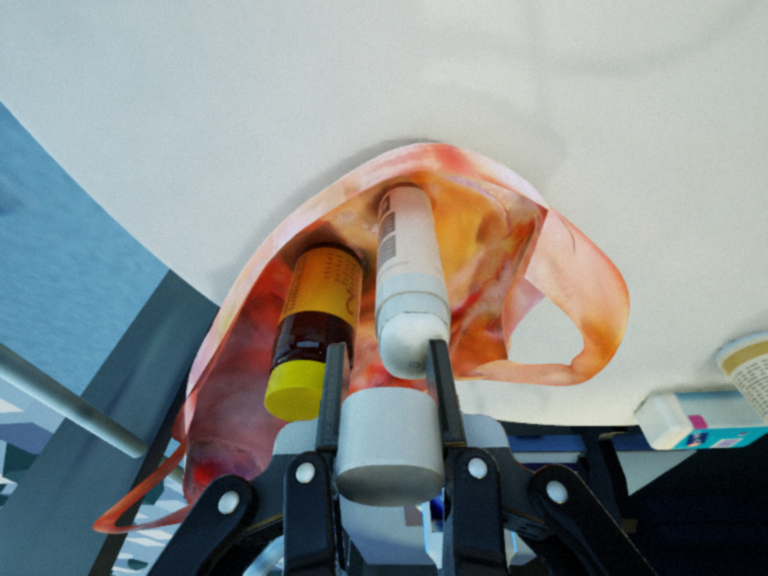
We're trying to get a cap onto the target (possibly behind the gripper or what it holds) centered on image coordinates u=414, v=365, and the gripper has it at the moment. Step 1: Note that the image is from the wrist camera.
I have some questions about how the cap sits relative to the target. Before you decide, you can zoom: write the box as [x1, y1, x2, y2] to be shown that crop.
[270, 320, 500, 550]
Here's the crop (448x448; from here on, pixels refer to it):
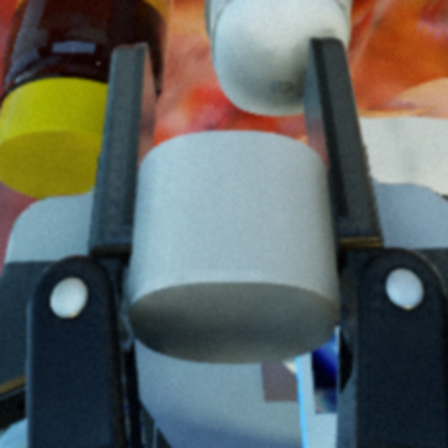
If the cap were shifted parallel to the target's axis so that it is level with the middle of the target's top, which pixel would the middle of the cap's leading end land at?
(232, 83)
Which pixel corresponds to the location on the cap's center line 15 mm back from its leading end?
(232, 288)
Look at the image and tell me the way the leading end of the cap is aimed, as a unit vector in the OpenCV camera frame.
[0.00, -0.71, 0.70]
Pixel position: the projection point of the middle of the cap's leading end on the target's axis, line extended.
(288, 199)
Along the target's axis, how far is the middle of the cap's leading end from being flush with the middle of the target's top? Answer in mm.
22.1 mm
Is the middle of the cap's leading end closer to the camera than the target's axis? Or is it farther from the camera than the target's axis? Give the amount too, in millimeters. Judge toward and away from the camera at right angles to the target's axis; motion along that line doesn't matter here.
2.6 mm closer
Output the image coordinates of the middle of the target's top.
(281, 89)
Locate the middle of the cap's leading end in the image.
(232, 193)
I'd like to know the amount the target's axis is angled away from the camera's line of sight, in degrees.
57
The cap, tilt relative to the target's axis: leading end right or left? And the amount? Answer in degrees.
0 degrees
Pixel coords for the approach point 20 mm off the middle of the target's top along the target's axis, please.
(287, 187)
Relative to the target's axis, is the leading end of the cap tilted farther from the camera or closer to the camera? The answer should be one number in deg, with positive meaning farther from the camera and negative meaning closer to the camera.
-1
